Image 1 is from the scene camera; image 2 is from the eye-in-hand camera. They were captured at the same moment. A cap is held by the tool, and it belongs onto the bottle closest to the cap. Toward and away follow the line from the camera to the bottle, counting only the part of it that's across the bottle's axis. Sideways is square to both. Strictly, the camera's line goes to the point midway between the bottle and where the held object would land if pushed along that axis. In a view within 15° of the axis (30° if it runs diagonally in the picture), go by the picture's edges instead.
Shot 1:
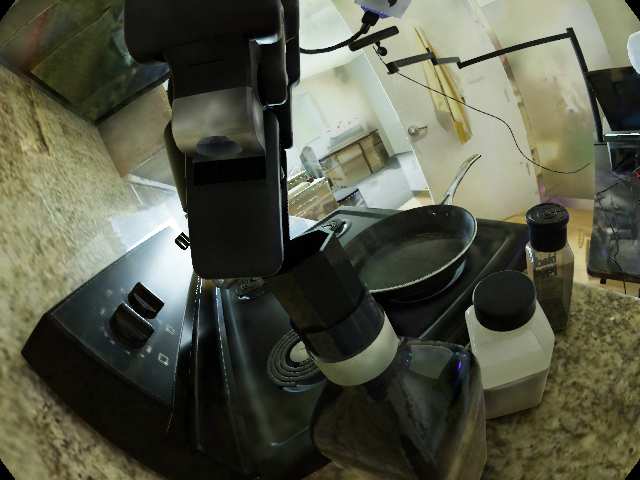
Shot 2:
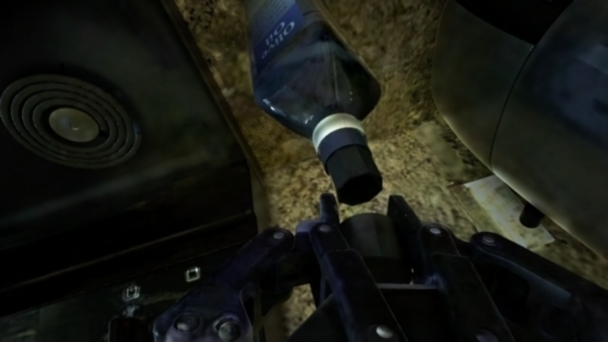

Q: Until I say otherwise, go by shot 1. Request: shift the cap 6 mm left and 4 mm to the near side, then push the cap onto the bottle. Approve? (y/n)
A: No. That move goes the wrong way. Tilt the cap's rear end 12° left and 11° to the near side, pivoting on its leading end. Move the cap 6 mm right and 4 mm to the near side. Then push it straight on.
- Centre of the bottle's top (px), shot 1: (294, 251)
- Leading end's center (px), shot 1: (234, 194)
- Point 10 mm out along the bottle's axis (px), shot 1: (277, 223)
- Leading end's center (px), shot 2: (366, 236)
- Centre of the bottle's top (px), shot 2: (359, 190)
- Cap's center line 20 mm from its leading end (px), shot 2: (372, 270)
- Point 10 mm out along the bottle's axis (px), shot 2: (365, 204)
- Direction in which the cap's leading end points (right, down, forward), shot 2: [0.03, -0.58, 0.82]
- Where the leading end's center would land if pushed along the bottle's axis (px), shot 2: (352, 199)
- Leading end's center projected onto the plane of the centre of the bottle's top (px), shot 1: (274, 258)

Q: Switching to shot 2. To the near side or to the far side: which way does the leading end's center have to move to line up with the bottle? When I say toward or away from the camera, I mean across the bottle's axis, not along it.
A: Near side
